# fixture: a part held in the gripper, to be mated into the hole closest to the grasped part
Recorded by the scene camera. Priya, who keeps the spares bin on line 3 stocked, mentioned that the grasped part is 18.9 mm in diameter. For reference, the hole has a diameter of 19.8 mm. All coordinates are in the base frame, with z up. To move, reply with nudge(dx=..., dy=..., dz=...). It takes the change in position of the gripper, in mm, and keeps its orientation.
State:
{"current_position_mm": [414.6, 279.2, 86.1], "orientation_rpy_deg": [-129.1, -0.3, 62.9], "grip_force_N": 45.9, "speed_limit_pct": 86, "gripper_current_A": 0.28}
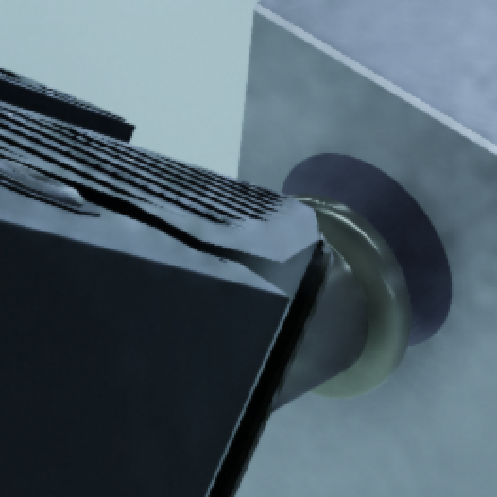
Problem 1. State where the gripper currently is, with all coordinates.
[414.6, 279.2, 86.1]
